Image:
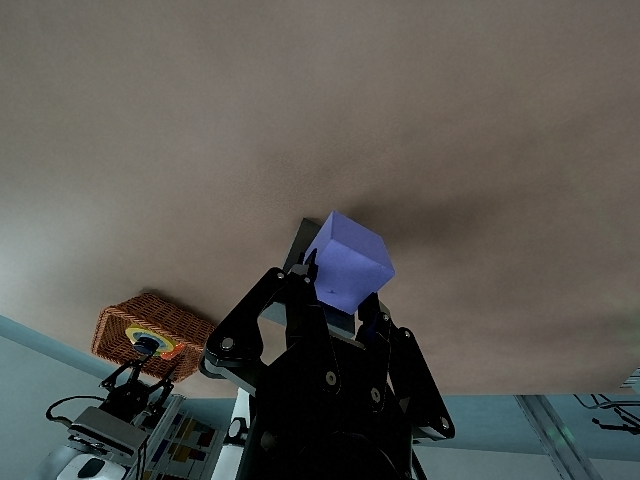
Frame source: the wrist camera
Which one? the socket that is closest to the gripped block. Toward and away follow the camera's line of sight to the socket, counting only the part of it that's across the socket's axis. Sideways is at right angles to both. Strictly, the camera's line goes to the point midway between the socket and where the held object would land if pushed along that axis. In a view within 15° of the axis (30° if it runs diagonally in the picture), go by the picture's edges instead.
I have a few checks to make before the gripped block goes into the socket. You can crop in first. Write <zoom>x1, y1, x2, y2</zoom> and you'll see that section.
<zoom>250, 230, 400, 380</zoom>
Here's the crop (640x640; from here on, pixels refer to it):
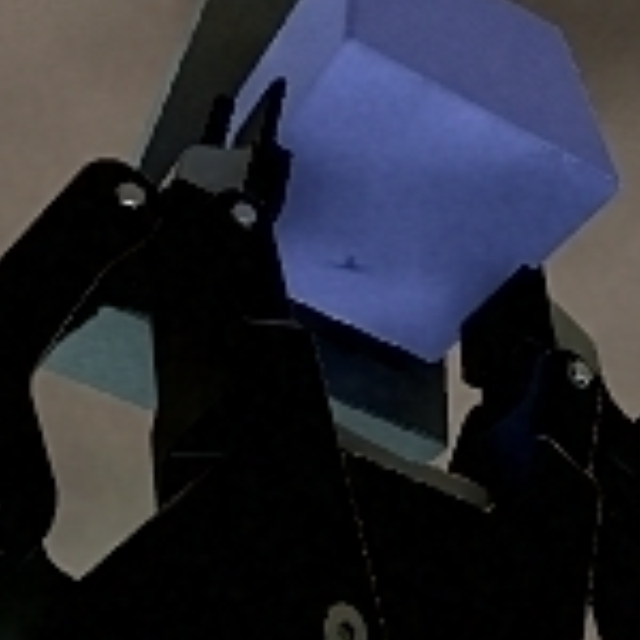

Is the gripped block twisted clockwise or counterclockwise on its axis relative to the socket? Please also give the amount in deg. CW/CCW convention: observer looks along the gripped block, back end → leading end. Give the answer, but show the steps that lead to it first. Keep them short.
Across its leading end, its midline runs from x=217, y=166 to x=428, y=267
Matched to the socket, that would run from x=217, y=166 to x=428, y=267
So it's rolled about 0°
Final answer: 0 degrees

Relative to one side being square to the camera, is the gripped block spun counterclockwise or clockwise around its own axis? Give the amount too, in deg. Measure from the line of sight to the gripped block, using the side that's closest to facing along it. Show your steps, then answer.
Across its leading end, its midline runs from x=217, y=166 to x=428, y=267
Square to the camera, that would run from x=234, y=140 to x=422, y=300
So it's rolled about 23° counterclockwise
Final answer: Counterclockwise, 23 degrees

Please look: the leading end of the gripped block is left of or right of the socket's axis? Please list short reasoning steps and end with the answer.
Leading end at x=325, y=218, socket at x=302, y=219
Gap along the axis ≈ 4.1 mm
Pushed straight in, it lands at x=317, y=228
Its miss has a component of 17.1 px right
Scale that way ≈ 4.06 px/mm
Offset = 17.1 / 4.06 = 4.2 mm
Final answer: Right

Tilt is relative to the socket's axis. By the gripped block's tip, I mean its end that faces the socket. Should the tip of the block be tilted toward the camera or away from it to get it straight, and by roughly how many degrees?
Away from the camera, 4°

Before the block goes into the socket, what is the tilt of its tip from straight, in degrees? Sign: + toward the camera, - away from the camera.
+4°
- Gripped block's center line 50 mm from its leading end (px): x=442, y=75
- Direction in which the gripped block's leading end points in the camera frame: [-0.49, 0.73, 0.48]
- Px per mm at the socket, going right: 4.1
